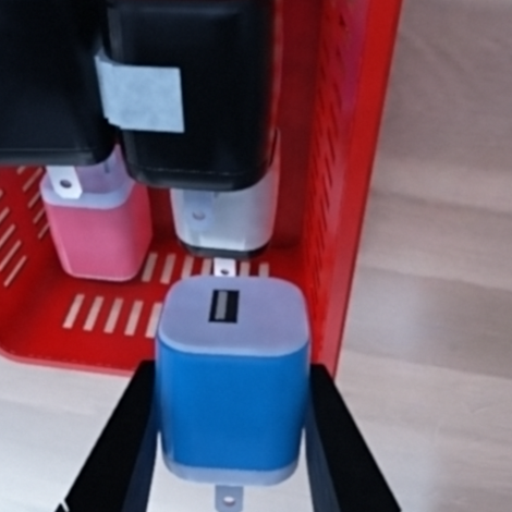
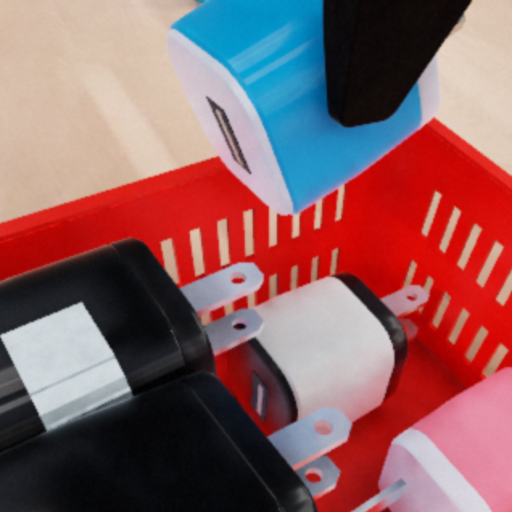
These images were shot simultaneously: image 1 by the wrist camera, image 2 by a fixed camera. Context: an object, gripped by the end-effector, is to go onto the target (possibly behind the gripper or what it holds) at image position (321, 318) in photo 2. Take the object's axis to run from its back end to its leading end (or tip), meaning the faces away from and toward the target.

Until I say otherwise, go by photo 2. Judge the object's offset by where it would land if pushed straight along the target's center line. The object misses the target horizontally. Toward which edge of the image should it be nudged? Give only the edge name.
right
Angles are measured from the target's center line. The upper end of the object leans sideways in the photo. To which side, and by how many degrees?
Left, 17°
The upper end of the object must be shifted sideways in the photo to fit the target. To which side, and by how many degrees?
Right, 17°
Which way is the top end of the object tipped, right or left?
It's tipped left.
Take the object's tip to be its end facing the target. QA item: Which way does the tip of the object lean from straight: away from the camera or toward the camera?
The tip leans 7° away from the camera.
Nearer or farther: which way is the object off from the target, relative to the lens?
Farther
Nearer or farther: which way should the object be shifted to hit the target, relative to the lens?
Nearer
